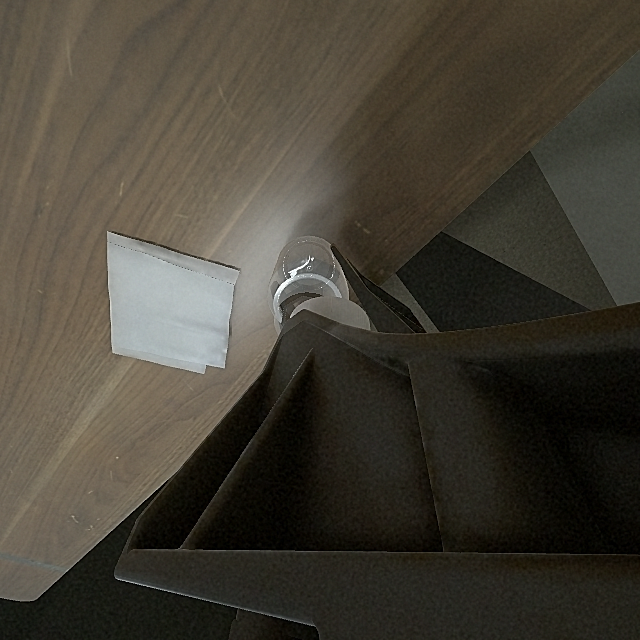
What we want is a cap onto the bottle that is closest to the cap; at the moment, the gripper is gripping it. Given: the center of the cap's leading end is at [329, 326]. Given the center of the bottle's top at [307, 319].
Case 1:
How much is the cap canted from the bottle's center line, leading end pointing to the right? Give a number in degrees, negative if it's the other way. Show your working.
Leading end at [329, 326]
10 mm back along its center line: [328, 343]
If it were straight, that would be at [330, 339]
The difference has a component of 2.1 px to the left
At about 2.32 px/mm, that's 2.1 / 2.32 = 0.9 mm
Its back end leans asin(0.9 / 10) = 5° that way, so its leading end points to the right
Final answer: 5
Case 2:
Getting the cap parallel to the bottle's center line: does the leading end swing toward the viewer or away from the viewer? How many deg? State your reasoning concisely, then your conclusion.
Leading end at [329, 326]
10 mm back along its center line: [328, 343]
If it were straight, that would be at [330, 339]
The difference has a component of 4.7 px away from the viewer
At about 1.9 px/mm, that's 4.7 / 1.9 = 2.5 mm
Its back end leans asin(2.5 / 10) = 14° that way, so its leading end points toward the viewer
Final answer: 14° away
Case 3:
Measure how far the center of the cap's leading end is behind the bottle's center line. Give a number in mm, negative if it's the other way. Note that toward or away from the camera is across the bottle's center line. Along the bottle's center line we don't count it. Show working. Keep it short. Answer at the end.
Leading end at [329, 326], bottle at [307, 319]
Gap along the axis ≈ 7.1 mm
Pushed straight on, it lands at [328, 319]
Its miss has a component of 0.1 px toward the viewer
Scale that way ≈ 1.78 px/mm
Offset = 0.1 / 1.78 = 0.1 mm
Final answer: -0.1
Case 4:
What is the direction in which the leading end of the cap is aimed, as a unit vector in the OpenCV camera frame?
[0.06, -0.70, 0.71]
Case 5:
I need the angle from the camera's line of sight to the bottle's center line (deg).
30
